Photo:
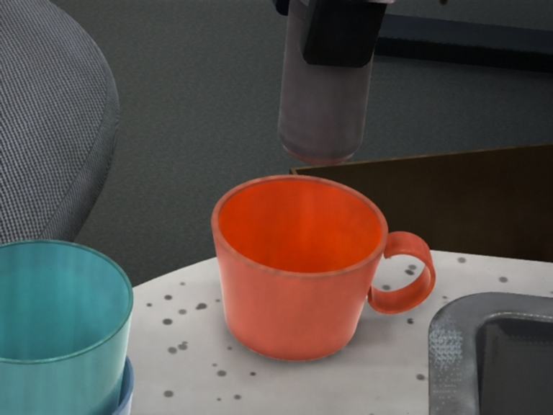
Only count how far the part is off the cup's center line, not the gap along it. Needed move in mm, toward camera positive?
15 mm

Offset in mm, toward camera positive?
-15 mm

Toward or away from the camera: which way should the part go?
Toward the camera

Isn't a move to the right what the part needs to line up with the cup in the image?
No

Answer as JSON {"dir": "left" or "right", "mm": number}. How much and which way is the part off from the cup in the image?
{"dir": "right", "mm": 3}

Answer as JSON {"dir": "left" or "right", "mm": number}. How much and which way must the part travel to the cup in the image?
{"dir": "left", "mm": 3}
